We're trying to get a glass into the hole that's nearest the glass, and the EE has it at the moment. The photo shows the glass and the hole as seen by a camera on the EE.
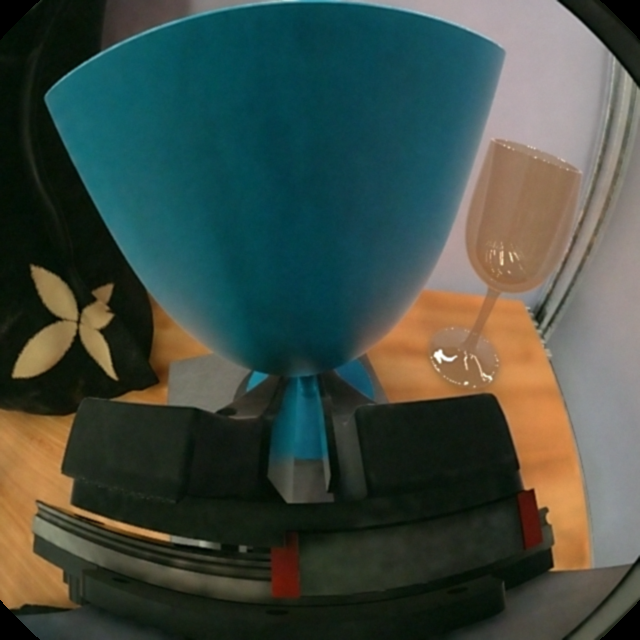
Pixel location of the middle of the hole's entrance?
(295, 403)

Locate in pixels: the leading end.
(309, 396)

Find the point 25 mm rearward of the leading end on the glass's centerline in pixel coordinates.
(307, 378)

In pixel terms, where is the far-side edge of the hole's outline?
(288, 353)

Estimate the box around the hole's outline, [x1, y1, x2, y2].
[232, 352, 360, 465]

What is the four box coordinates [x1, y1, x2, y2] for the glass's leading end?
[246, 342, 373, 459]

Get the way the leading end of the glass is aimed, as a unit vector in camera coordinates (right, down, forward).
[0.02, 0.60, 0.80]

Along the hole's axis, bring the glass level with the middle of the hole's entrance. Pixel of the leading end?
(310, 402)

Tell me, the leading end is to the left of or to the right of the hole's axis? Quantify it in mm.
9.1 mm right

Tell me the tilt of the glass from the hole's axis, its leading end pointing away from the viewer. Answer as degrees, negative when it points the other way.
8.7

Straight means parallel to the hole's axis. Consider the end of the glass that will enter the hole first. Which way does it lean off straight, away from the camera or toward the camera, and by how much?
Away from the camera, 8.7°
